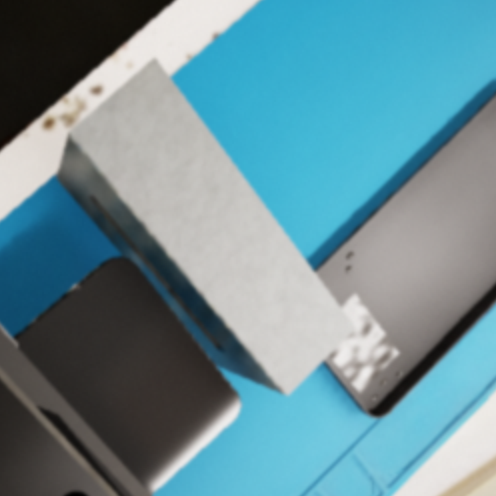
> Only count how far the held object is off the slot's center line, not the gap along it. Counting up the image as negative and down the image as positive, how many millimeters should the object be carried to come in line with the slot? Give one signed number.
-18.8 mm
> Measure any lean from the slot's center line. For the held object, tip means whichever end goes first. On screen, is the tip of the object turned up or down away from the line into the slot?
down
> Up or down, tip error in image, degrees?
Down 2°
